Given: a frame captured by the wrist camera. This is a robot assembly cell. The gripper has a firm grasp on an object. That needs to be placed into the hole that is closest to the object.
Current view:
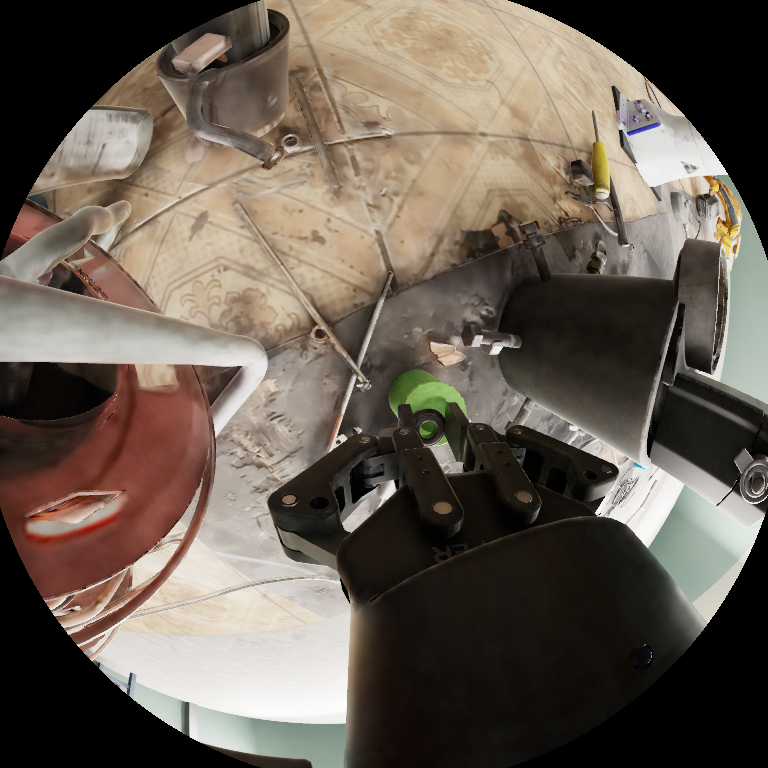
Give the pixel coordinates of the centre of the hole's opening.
(434, 414)
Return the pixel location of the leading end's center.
(425, 426)
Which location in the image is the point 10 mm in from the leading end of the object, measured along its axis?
(428, 430)
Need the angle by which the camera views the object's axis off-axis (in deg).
16.3 degrees
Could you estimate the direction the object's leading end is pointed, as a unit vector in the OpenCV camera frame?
[-0.02, -0.07, 1.00]
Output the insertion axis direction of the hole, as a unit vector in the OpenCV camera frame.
[0.02, -0.01, 1.00]
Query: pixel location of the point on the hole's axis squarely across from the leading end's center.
(438, 416)
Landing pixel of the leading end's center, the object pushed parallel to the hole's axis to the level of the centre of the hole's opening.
(423, 423)
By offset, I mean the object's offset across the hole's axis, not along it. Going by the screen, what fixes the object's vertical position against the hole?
Bring it higher
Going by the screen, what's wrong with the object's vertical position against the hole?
It's low
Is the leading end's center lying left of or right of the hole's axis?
Left
